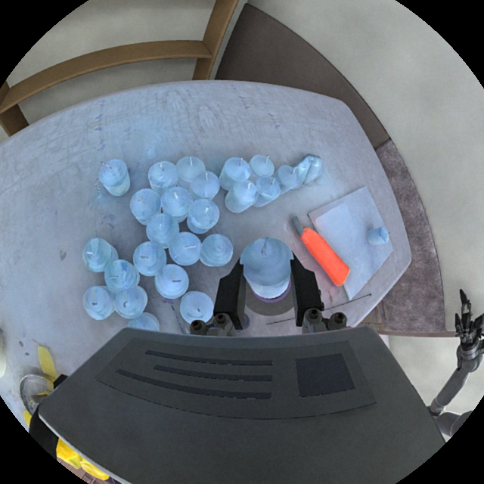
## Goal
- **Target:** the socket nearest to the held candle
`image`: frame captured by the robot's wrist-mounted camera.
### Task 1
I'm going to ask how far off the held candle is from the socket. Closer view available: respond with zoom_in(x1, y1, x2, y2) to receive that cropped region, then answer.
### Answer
zoom_in(220, 210, 320, 310)
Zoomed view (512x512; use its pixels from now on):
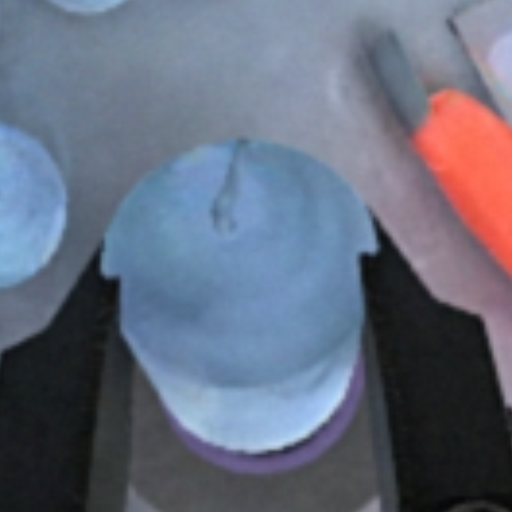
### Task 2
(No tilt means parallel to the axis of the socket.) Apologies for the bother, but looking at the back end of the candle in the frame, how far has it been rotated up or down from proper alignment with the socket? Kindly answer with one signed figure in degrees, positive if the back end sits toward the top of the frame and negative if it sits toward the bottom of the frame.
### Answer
+14°
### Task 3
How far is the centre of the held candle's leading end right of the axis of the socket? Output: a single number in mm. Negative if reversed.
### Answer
+0.5
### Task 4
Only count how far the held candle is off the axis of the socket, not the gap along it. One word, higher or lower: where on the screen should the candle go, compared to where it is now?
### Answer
higher
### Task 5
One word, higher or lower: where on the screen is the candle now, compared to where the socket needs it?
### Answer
lower
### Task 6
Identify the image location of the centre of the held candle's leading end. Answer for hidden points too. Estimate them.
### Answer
[254, 361]
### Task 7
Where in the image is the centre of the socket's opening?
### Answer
[259, 369]
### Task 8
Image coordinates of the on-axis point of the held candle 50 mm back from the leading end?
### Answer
[232, 219]
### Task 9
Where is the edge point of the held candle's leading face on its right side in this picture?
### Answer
[351, 357]
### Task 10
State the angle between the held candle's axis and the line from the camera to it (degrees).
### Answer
21°
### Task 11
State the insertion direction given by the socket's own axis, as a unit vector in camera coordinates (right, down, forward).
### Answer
[0.19, 0.31, 0.93]
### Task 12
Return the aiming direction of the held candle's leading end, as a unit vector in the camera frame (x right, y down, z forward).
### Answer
[0.18, 0.54, 0.83]
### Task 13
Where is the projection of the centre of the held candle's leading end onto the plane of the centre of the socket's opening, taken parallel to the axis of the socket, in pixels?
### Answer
[262, 381]
